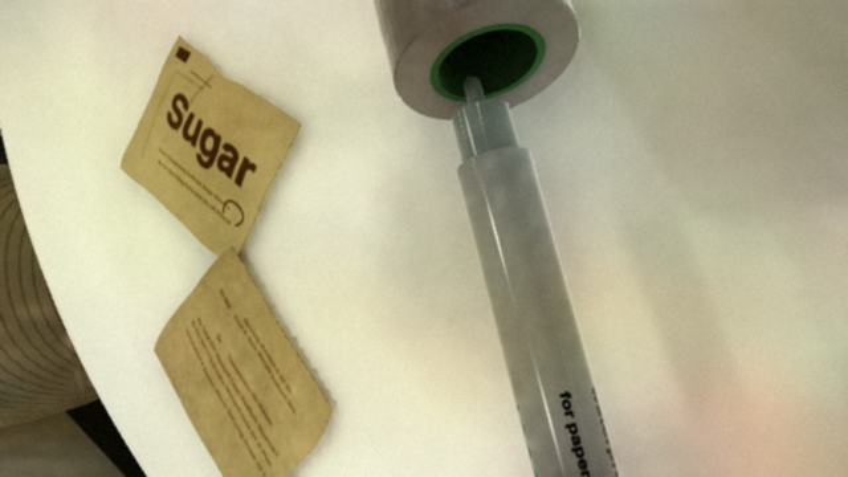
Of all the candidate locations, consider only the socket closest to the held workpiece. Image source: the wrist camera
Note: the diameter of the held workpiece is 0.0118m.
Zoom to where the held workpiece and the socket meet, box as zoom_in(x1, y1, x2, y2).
zoom_in(260, 0, 620, 360)
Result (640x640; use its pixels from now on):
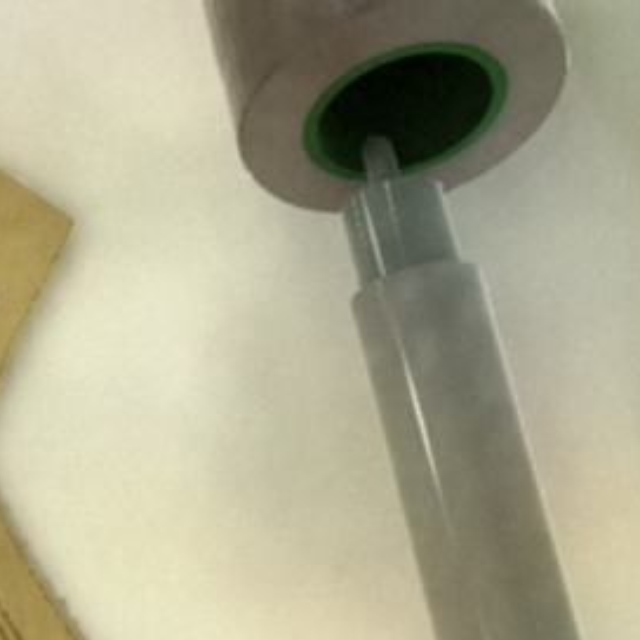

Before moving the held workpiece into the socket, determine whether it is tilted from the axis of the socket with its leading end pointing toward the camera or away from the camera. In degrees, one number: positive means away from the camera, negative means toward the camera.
-6

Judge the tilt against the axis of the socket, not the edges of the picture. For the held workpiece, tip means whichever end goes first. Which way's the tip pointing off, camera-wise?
Toward the camera.

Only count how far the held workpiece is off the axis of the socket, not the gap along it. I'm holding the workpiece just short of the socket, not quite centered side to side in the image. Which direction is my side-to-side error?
Leftward.

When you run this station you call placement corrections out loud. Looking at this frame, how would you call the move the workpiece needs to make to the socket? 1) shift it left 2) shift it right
2

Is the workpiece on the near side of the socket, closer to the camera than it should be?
Yes

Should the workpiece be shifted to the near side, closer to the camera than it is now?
No

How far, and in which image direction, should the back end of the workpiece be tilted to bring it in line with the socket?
2° to the right

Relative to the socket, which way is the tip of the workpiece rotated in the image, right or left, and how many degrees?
Right, 2 degrees

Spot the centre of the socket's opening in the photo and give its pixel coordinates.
[405, 116]

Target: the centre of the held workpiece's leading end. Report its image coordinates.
[373, 137]

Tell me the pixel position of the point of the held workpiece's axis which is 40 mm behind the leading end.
[488, 567]

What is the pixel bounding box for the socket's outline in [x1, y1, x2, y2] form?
[316, 52, 493, 171]

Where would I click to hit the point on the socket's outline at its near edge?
[388, 61]

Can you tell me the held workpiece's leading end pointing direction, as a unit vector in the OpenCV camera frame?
[-0.21, -0.94, 0.28]

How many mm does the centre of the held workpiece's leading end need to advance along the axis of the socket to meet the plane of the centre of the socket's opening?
2.1 mm

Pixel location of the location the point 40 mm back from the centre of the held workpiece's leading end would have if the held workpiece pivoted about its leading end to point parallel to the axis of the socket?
[503, 552]

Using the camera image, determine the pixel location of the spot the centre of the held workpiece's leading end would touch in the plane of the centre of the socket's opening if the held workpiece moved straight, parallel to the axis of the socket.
[367, 118]
